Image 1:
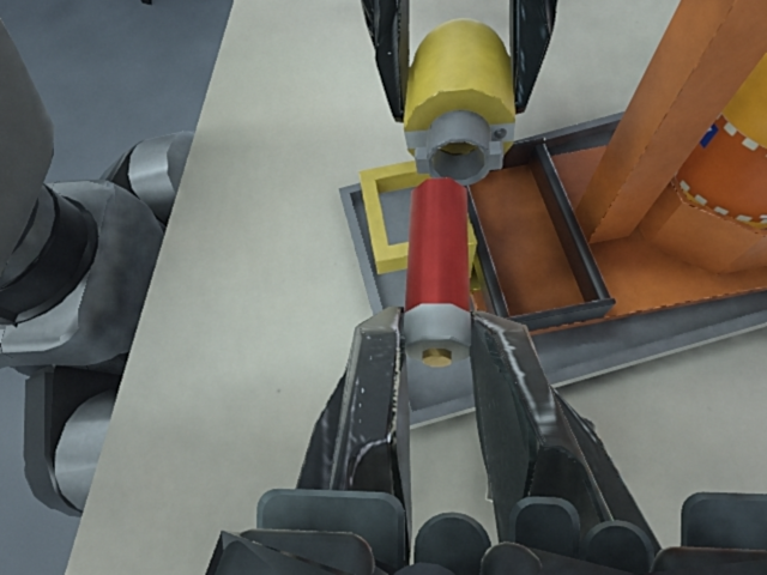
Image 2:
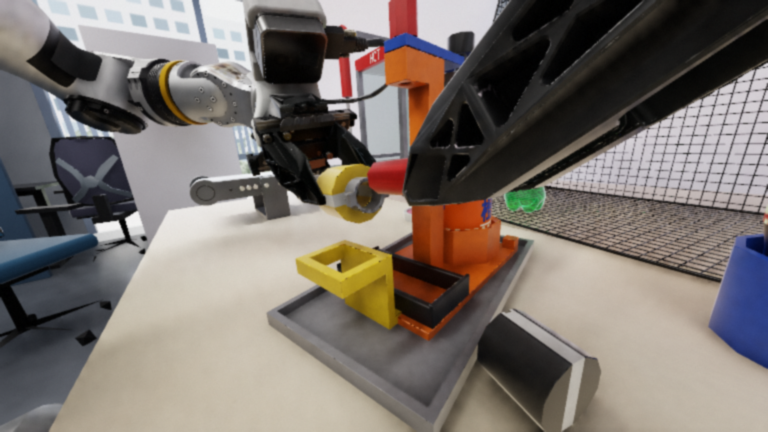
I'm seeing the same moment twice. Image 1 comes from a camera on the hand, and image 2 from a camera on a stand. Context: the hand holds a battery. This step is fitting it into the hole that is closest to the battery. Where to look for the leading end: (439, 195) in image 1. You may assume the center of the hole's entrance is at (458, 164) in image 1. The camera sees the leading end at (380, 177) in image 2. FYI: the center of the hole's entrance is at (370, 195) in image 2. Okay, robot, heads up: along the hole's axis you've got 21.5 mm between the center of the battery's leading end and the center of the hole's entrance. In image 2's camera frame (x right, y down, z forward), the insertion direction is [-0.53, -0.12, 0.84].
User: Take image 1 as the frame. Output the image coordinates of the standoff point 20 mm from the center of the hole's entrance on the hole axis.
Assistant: (457, 216)

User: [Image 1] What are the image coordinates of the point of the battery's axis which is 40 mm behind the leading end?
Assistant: (437, 335)

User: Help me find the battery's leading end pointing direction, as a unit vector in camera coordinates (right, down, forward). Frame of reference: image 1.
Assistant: [0.07, -0.86, 0.51]

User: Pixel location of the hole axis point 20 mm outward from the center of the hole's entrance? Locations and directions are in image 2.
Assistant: (390, 197)

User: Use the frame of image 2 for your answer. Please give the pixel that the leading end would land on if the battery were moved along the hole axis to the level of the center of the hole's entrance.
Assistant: (359, 177)

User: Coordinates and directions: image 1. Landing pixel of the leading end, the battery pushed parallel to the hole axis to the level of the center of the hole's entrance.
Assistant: (441, 137)

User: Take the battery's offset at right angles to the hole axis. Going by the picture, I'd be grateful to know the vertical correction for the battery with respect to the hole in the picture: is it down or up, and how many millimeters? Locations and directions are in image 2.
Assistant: Down, 9 mm

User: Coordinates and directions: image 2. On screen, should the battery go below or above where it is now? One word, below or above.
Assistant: below

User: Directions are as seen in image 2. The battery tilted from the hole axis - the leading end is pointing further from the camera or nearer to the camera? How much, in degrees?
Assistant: Nearer, 1 degree

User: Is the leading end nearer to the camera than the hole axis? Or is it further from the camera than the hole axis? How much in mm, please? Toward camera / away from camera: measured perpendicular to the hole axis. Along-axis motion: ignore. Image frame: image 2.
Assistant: Nearer, 7 mm

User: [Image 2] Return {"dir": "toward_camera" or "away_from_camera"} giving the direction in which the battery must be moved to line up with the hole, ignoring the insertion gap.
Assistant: {"dir": "away_from_camera"}
